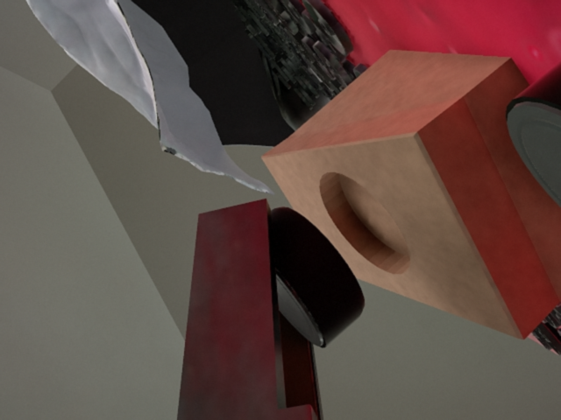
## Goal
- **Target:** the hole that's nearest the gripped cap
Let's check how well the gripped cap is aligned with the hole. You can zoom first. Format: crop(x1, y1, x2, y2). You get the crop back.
crop(231, 70, 561, 400)
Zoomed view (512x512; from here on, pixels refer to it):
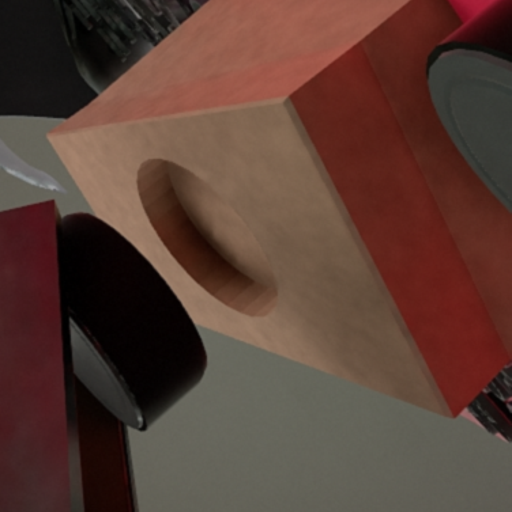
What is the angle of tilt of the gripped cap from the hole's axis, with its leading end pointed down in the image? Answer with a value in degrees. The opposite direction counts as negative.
0.0
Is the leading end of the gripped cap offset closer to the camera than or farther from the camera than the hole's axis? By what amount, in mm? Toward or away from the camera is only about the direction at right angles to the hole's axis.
Closer, 13.0 mm
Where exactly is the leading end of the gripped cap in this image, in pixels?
(135, 293)
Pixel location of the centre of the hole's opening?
(202, 239)
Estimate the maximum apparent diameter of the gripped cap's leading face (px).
211 px
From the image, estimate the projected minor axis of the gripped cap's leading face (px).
57 px
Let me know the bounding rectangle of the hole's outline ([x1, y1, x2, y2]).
[137, 158, 277, 316]
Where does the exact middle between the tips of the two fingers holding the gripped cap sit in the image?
(44, 307)
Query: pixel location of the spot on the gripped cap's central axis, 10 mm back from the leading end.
(89, 330)
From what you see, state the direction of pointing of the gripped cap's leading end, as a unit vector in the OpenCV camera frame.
[0.77, -0.58, 0.27]
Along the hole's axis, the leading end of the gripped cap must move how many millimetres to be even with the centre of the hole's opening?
20.6 mm
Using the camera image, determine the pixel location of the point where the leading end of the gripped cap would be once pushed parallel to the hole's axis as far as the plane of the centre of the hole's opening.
(224, 221)
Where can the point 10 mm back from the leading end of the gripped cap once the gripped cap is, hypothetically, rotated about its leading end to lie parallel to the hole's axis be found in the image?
(89, 330)
